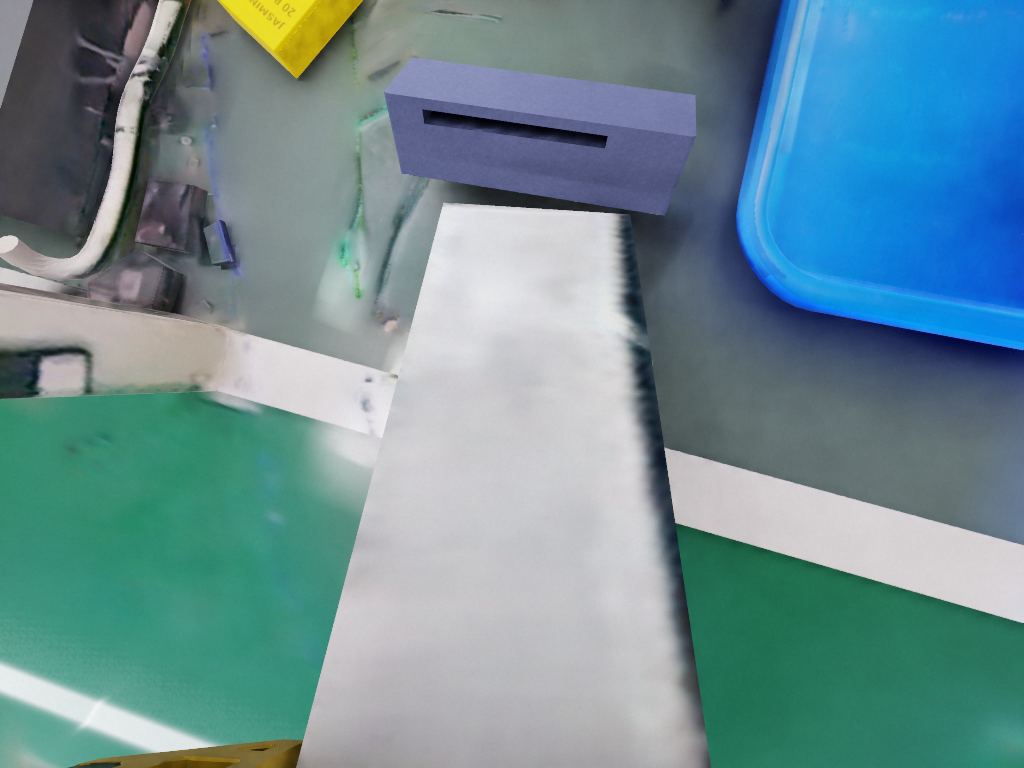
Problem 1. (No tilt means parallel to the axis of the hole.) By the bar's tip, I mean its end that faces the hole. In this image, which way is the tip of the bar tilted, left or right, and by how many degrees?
Left, 8.0 degrees
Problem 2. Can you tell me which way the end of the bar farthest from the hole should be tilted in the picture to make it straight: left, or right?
Left
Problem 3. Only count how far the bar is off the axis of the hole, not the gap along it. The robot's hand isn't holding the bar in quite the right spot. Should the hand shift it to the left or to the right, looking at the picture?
It should shift it to the left.
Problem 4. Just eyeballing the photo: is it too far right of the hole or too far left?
It's too far right.
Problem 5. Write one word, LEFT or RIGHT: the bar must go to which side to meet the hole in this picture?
LEFT
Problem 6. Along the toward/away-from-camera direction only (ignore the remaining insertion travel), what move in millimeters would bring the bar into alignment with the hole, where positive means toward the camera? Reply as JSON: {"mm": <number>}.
{"mm": 13.6}
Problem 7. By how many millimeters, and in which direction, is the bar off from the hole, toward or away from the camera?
13.6 mm away from the camera
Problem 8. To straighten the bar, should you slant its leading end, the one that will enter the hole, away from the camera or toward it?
toward
